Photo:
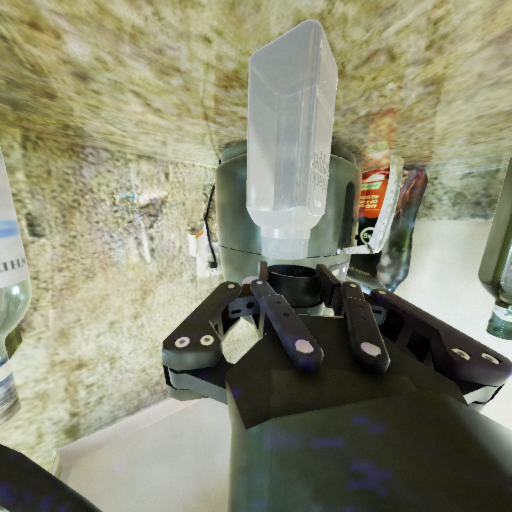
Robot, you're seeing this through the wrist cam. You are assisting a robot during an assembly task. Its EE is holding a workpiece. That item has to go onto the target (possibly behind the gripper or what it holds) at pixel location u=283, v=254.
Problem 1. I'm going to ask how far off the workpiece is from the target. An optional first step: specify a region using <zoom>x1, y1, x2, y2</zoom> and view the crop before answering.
<zoom>250, 210, 380, 340</zoom>
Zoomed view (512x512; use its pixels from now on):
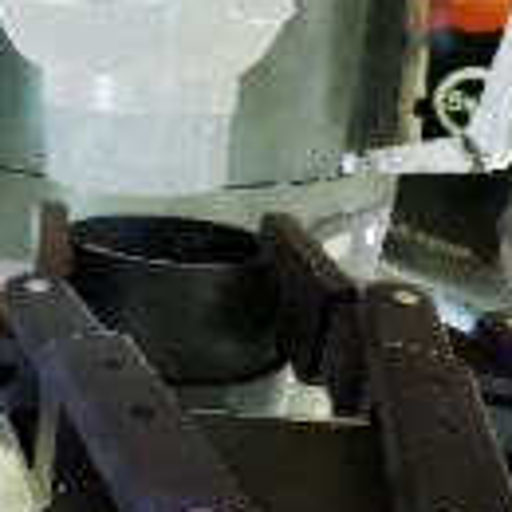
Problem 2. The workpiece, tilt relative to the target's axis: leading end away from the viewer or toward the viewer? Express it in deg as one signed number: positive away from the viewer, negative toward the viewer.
3
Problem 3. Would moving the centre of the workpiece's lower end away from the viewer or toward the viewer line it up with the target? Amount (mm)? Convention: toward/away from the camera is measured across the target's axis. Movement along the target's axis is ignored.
Hard to tell from this view: somewhere between 4 mm toward and 16 mm away. A closer look or another angle would help.
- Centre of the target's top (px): [133, 176]
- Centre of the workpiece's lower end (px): [170, 235]
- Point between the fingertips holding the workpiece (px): [160, 240]
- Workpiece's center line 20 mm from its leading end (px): [164, 323]
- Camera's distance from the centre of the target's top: 16.9 cm
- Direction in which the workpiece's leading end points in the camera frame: [0.04, -0.99, -0.15]
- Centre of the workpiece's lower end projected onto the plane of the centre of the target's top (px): [173, 189]
